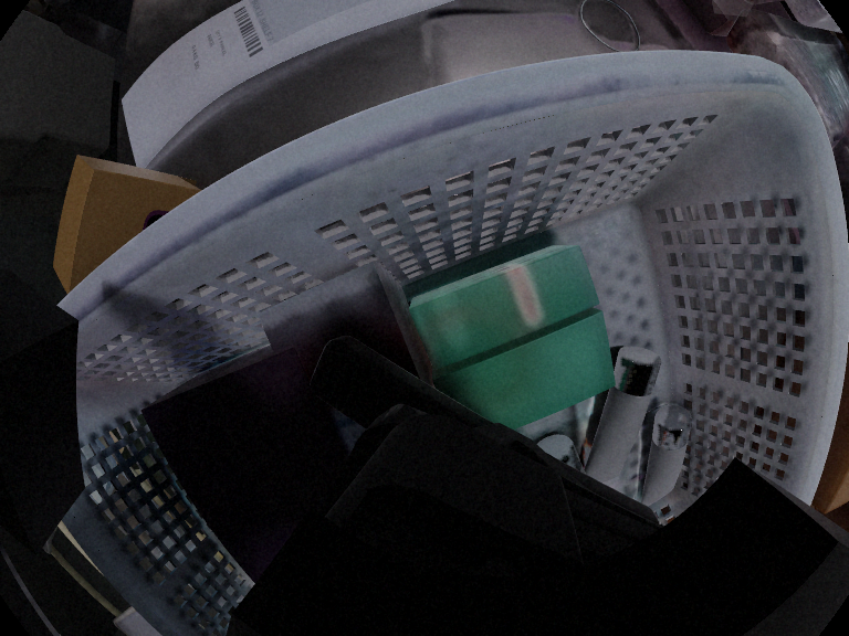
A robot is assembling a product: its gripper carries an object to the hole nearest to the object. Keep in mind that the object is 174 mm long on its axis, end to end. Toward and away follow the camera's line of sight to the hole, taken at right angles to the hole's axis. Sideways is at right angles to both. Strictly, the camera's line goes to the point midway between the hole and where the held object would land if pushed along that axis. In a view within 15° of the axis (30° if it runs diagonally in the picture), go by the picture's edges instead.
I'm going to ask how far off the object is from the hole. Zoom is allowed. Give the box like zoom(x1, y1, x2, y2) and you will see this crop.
zoom(40, 30, 470, 460)
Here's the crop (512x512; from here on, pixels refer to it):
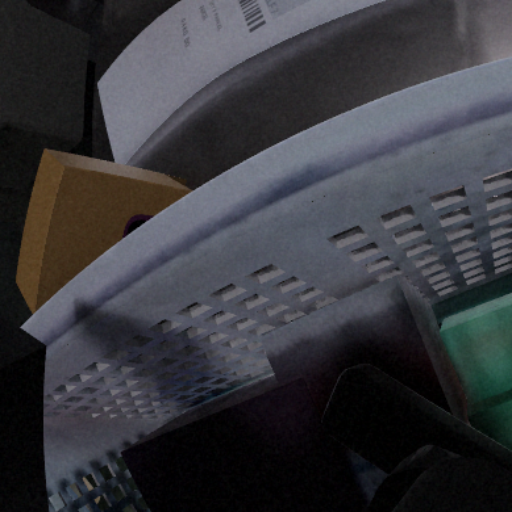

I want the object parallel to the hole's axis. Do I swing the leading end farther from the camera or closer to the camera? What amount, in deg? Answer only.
0°

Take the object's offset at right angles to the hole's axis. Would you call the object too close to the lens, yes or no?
No

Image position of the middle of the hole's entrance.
(139, 248)

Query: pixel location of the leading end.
(338, 392)

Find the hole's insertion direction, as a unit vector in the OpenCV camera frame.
[-0.86, -0.49, 0.15]

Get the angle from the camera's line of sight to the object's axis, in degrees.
71°

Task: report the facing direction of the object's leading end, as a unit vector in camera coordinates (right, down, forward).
[-0.86, -0.49, 0.16]

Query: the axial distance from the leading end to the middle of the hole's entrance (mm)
111 mm

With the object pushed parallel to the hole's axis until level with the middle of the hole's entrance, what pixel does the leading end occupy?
(145, 248)

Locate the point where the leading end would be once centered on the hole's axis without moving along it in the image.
(332, 395)

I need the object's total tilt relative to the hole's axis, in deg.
0°
